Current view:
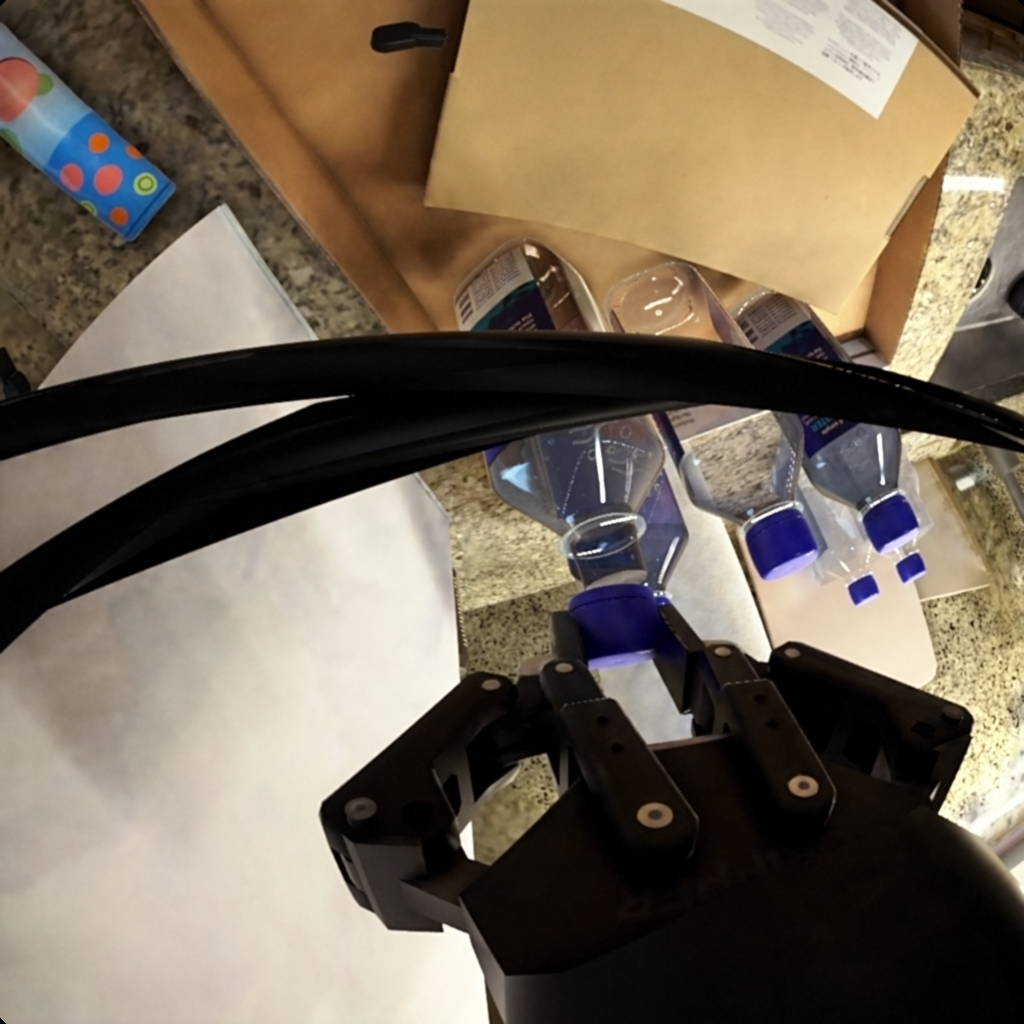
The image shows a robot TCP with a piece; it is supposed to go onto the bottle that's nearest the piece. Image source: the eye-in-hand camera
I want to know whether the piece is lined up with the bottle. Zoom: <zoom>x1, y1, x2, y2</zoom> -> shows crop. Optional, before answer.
<zoom>520, 530, 690, 700</zoom>
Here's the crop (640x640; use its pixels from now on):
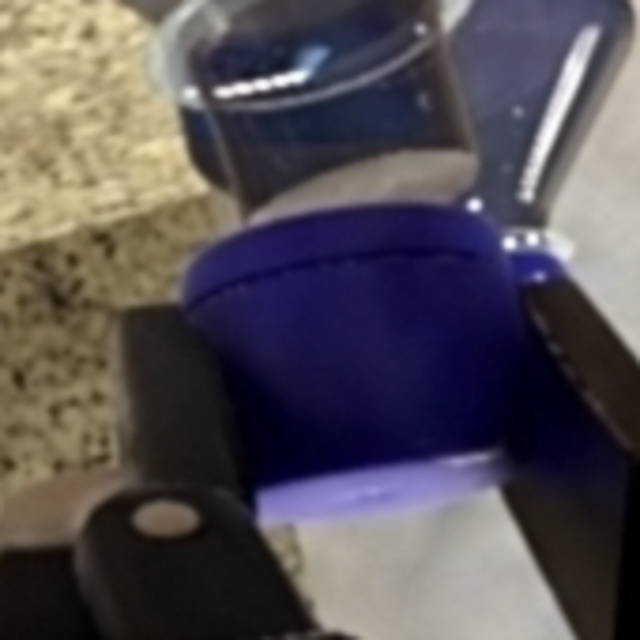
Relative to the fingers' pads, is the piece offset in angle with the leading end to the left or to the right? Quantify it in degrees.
1 degree left
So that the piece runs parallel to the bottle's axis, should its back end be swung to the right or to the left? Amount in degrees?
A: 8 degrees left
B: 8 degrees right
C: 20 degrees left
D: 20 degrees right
B
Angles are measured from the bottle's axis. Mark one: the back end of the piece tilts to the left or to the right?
left
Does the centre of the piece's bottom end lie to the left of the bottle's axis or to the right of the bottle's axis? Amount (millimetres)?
3 mm left
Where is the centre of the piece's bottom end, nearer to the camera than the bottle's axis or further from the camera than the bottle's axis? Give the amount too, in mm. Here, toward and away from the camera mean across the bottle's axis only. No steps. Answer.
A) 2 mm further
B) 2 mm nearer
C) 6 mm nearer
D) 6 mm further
C
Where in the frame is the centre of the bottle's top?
(363, 203)
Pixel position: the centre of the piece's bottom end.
(339, 255)
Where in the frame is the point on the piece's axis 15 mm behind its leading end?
(360, 418)
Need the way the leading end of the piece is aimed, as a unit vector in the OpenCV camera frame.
[-0.06, -0.88, 0.46]
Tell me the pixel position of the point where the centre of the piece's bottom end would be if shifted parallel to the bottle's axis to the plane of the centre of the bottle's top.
(322, 193)
